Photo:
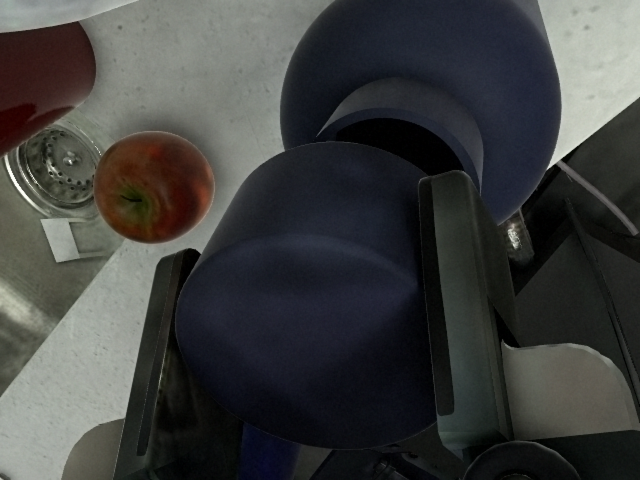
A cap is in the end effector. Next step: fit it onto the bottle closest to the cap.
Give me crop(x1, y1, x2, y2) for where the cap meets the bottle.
crop(170, 90, 540, 460)
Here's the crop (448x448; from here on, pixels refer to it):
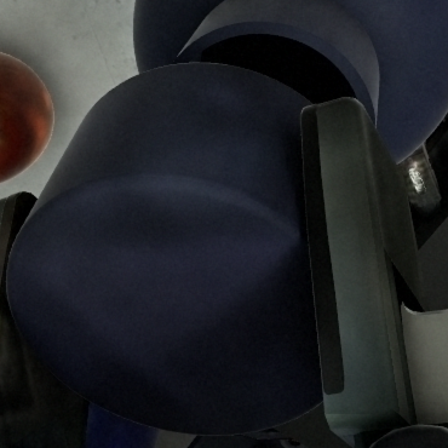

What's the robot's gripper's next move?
Swing the cap's back end 5.0° left and 4.4° toward the camera, pivoting on its leading end. Move the cap 0.0037 m right and 0.0030 m toward the camera. Then slide it straight on.

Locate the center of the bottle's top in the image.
[261, 129]

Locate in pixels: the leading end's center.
[211, 190]

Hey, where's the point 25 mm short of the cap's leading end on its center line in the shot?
[178, 312]

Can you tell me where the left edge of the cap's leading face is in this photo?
[74, 143]

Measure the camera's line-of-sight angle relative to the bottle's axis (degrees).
27.0°

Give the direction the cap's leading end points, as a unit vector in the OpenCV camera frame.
[0.19, -0.58, 0.80]

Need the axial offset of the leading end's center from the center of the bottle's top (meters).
0.0184 m

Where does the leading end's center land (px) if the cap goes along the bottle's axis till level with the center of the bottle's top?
[234, 135]

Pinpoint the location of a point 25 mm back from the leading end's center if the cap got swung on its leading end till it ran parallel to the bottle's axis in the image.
[165, 294]

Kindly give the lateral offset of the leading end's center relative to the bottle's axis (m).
0.0048 m
